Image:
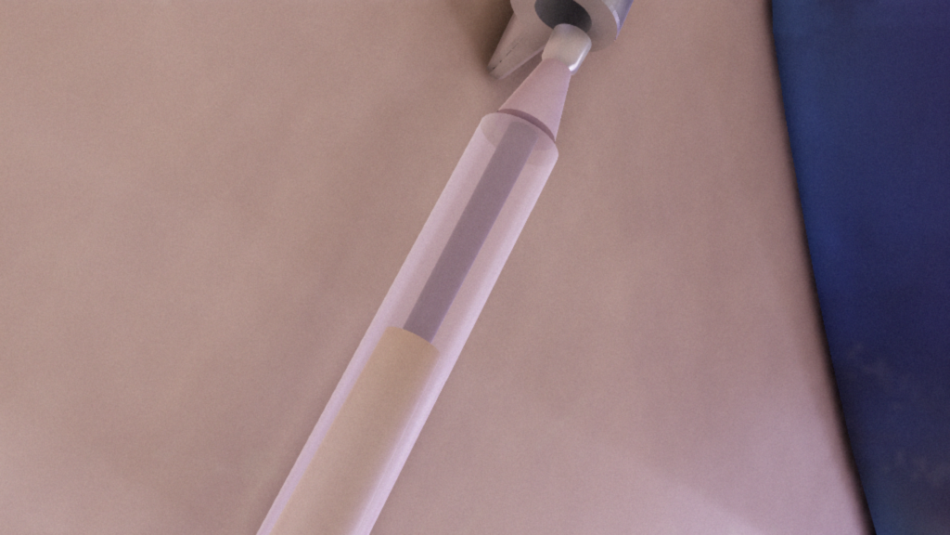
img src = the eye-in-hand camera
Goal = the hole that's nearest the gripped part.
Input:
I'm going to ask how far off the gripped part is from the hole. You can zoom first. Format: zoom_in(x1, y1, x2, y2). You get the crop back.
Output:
zoom_in(370, 0, 650, 280)
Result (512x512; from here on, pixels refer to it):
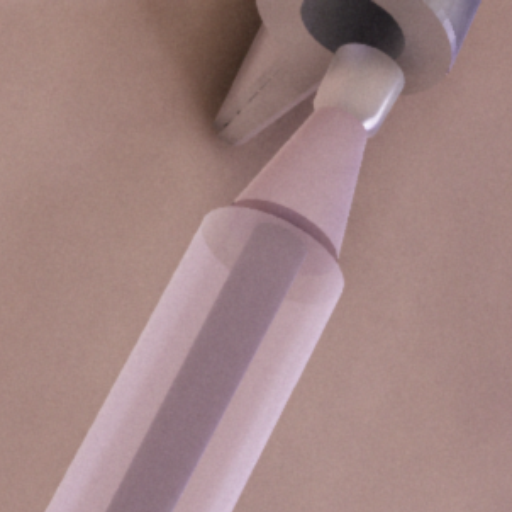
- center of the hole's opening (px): (352, 27)
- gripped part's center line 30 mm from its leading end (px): (179, 433)
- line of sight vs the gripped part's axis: 56 deg
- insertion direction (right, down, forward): [0.39, -0.86, 0.33]
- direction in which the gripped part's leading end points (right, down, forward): [0.43, -0.83, 0.35]
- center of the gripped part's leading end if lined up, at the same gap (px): (346, 40)
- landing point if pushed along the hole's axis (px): (375, 57)

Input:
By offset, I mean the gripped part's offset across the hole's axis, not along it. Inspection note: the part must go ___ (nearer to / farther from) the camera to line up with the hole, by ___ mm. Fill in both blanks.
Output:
Nearer to, 2.1 mm

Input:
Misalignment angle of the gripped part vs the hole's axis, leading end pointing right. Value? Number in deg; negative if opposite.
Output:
2

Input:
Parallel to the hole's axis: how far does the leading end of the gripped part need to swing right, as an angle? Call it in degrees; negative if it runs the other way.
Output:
-2

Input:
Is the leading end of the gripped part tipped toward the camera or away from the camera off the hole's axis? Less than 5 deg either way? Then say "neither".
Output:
neither
